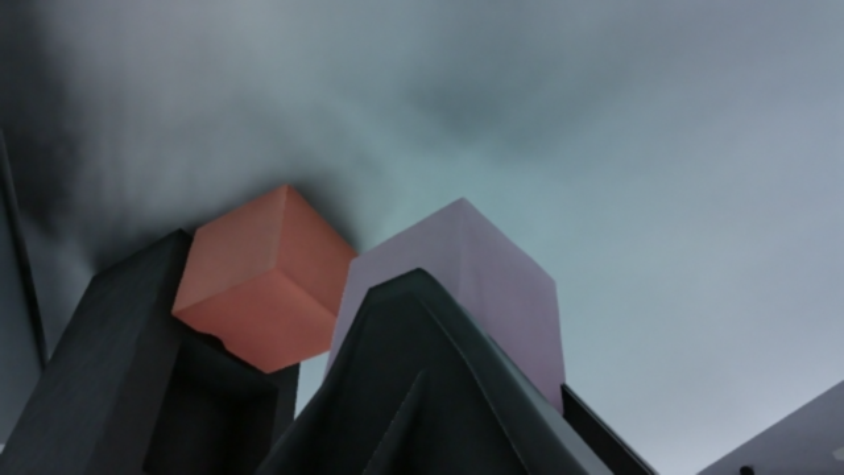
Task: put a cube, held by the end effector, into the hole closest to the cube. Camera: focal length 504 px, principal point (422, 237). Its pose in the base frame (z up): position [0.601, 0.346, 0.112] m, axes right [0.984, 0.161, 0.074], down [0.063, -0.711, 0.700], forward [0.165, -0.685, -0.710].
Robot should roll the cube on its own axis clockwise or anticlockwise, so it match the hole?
anticlockwise
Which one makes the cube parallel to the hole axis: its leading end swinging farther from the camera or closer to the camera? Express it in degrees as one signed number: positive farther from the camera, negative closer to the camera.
-16
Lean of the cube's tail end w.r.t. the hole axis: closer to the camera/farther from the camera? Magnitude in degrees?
closer, 16°
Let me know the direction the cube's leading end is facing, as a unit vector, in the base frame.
[-0.61, -0.78, -0.16]
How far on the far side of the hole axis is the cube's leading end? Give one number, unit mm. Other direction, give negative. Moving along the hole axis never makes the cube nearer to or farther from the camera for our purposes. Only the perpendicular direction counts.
-0.4
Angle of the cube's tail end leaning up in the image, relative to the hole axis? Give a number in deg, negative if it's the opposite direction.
0
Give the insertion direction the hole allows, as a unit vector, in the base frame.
[-0.78, -0.63, 0.00]
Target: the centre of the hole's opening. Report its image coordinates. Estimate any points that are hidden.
(222, 421)
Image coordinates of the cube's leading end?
(392, 355)
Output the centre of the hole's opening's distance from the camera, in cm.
15.0 cm
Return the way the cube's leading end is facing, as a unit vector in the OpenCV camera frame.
[-0.73, 0.40, 0.55]
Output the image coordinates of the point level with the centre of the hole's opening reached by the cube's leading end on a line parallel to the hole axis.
(221, 421)
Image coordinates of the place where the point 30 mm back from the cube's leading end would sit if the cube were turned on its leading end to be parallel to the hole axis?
(512, 309)
